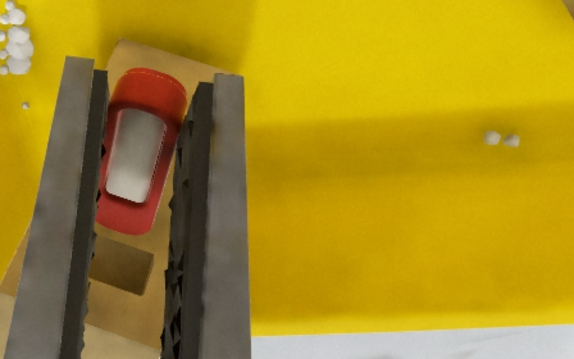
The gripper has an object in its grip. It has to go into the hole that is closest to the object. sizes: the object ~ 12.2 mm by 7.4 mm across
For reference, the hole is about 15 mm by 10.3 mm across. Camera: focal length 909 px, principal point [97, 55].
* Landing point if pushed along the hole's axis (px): [111, 254]
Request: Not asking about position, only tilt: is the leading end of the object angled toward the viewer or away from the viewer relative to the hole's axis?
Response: Away
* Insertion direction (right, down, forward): [-0.14, 0.75, 0.65]
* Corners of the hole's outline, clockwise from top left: [84, 229], [157, 255], [143, 297], [67, 270]
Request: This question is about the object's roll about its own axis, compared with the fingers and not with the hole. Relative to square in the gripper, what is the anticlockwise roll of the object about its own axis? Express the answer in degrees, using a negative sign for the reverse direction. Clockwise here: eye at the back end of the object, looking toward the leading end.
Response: -12
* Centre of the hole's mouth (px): [112, 262]
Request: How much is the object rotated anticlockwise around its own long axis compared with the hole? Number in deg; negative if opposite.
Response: +2
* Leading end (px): [121, 216]
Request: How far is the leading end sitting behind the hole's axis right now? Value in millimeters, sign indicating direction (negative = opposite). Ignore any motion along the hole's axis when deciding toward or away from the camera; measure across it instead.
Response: +1.8
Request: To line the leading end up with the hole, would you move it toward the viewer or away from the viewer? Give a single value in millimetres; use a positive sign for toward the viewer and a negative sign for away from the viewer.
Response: +1.8
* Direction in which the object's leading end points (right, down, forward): [-0.10, 0.64, 0.76]
